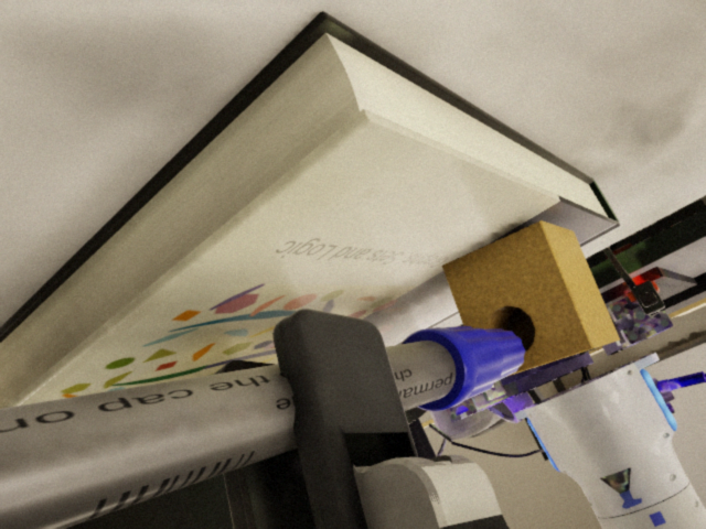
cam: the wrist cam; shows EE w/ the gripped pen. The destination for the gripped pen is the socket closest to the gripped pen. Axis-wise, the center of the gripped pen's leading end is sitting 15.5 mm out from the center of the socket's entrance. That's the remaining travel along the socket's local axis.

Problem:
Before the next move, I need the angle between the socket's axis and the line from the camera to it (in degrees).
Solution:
20
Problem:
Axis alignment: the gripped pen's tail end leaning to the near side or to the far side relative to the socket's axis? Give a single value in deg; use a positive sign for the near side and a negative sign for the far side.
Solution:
0
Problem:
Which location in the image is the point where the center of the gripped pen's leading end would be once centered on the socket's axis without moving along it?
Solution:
(492, 334)
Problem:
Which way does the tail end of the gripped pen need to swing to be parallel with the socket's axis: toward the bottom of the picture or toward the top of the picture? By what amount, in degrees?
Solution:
1° up
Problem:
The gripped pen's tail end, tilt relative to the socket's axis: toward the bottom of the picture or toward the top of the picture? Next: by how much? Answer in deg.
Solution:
1° down
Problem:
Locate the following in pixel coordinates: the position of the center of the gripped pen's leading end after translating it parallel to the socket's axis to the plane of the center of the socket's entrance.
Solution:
(522, 347)
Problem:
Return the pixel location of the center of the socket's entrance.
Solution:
(509, 331)
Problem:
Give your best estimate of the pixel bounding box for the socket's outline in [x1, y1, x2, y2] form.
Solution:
[485, 305, 535, 357]
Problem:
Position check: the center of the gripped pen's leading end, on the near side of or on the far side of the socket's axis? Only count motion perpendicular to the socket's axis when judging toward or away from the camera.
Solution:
near side
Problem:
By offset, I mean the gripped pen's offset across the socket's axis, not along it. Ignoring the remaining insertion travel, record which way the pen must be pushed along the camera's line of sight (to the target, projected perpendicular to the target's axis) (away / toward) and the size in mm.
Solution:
Away, 2.9 mm
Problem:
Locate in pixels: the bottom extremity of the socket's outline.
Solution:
(515, 356)
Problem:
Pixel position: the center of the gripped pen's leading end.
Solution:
(505, 351)
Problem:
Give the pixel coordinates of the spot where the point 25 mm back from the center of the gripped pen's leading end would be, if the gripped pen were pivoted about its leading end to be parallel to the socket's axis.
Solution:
(471, 358)
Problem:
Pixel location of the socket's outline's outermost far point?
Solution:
(486, 335)
